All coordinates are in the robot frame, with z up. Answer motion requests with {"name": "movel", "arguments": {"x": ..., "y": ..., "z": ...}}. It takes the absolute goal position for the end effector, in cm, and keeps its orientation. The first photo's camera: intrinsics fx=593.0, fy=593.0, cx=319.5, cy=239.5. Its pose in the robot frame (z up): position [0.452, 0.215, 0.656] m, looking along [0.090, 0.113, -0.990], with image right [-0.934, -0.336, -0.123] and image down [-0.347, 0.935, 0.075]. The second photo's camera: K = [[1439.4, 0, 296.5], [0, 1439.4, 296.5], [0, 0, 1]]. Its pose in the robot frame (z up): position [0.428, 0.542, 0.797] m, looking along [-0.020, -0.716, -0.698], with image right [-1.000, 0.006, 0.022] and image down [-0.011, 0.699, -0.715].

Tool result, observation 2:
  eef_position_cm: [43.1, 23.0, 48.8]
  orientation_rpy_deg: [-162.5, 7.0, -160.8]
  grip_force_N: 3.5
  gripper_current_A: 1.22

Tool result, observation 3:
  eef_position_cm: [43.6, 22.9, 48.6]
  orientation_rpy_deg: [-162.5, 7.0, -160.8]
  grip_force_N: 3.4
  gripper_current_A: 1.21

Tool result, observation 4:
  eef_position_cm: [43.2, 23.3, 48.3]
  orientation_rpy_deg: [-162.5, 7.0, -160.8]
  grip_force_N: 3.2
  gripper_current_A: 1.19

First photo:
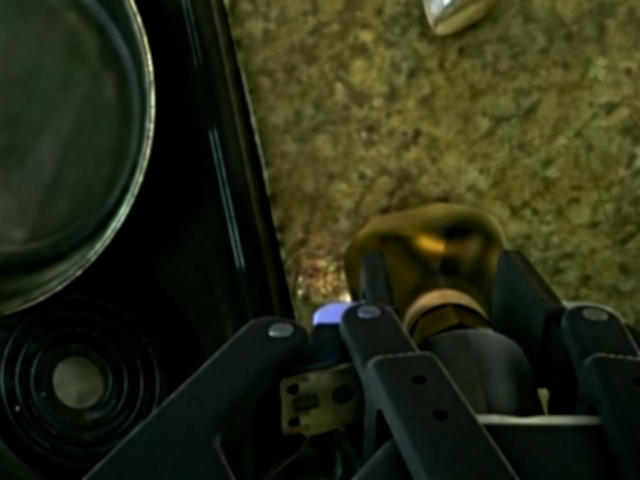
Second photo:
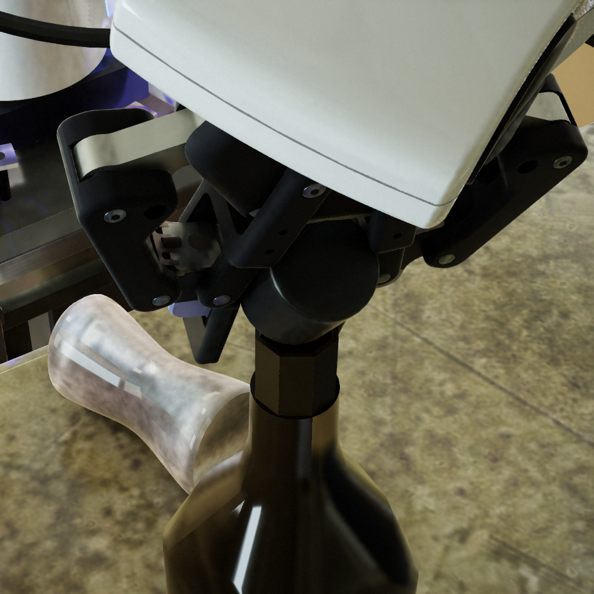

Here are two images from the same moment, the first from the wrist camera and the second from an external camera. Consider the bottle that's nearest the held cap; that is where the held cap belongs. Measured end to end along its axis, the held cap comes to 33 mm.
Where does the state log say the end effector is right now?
[43.2, 23.3, 48.3]

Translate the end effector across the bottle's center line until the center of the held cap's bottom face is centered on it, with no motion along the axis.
{"name": "movel", "arguments": {"x": 43.0, "y": 23.6, "z": 48.3}}
